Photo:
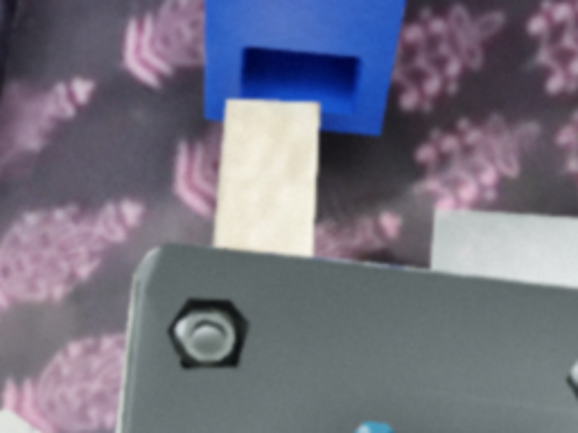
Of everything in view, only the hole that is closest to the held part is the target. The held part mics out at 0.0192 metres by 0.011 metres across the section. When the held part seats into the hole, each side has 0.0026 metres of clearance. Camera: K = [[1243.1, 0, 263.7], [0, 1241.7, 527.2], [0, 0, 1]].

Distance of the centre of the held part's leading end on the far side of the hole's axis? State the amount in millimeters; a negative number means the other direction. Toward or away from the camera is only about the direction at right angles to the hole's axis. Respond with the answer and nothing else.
8.1
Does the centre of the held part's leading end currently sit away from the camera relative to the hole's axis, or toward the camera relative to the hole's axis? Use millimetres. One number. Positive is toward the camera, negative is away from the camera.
-8.1
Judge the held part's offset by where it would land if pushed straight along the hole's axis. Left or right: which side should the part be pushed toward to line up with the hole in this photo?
right
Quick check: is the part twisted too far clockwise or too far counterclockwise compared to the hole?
counterclockwise
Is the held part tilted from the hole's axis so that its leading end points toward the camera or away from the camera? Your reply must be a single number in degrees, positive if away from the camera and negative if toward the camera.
1
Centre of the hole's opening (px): [299, 81]
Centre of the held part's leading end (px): [273, 118]
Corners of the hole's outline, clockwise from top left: [241, 45], [363, 57], [354, 114], [239, 103]
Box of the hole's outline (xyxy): [239, 45, 363, 114]
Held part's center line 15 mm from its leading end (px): [269, 174]
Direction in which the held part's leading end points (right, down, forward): [0.06, -0.91, 0.42]
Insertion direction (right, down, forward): [0.08, -0.91, 0.40]
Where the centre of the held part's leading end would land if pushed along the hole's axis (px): [274, 107]
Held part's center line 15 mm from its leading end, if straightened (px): [267, 175]
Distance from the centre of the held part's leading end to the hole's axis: 9.4 mm
